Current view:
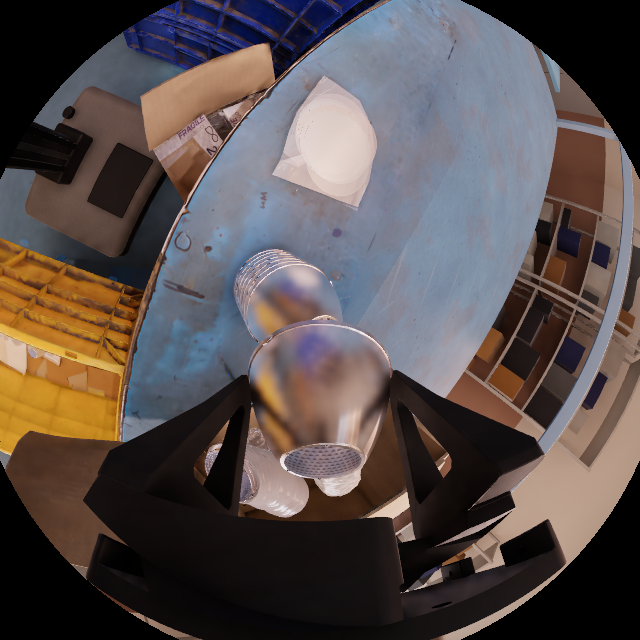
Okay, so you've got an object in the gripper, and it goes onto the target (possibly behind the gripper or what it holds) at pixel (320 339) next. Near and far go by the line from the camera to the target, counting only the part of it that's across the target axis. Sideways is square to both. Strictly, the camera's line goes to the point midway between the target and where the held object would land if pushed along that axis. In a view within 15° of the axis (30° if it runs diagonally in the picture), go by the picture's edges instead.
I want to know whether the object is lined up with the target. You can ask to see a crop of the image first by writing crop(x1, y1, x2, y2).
crop(220, 240, 480, 500)
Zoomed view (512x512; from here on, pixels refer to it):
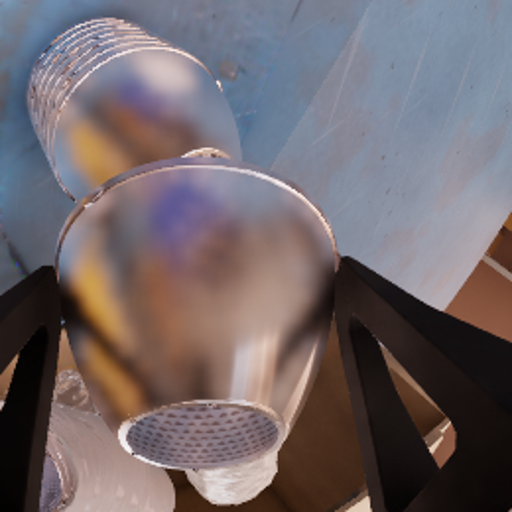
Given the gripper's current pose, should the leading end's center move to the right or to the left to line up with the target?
Right
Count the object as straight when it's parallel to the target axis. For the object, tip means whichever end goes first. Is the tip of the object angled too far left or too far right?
Too far right
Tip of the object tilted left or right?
Right
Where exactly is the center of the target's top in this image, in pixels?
(197, 196)
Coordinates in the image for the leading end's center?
(197, 278)
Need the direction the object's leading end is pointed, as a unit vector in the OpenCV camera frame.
[-0.02, -0.51, 0.86]
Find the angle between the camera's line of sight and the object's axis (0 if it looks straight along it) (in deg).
45 deg
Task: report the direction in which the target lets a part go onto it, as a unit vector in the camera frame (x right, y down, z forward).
[-0.46, -0.44, 0.77]
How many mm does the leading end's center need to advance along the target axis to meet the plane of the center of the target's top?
28.4 mm
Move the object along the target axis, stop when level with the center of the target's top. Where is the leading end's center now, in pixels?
(152, 217)
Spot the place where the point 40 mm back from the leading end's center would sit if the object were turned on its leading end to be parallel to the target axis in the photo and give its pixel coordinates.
(289, 396)
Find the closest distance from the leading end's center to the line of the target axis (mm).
15.3 mm
